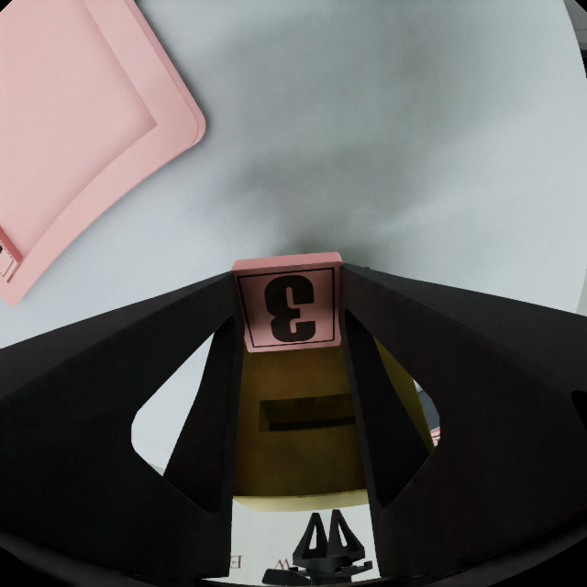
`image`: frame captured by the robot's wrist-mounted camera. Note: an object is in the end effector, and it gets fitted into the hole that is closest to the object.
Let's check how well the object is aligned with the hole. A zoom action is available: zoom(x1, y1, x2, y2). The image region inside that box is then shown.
zoom(170, 230, 450, 510)
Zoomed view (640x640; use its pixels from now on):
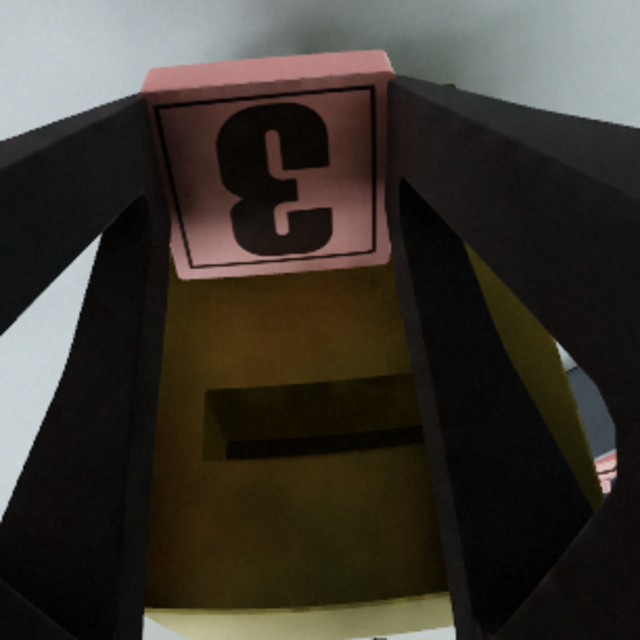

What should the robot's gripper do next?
Swing the object's back end 6° closer to the camera, pivoting on its leading end. Shift the object 4.1 mm right and 22.1 mm closer to the camera. Then slide it straight in.

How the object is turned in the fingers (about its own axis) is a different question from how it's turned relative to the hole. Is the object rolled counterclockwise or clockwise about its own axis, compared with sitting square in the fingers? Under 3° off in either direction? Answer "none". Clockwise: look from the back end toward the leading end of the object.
none

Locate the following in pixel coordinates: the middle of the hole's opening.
(331, 416)

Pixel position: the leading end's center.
(283, 257)

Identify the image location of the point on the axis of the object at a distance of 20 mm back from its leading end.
(271, 140)

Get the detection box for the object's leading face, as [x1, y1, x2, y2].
[178, 233, 389, 280]

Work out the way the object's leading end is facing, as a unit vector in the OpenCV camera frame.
[0.07, 0.84, 0.54]

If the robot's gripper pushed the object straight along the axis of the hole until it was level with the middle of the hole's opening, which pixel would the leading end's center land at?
(287, 291)

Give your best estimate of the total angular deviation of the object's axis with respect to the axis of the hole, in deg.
7
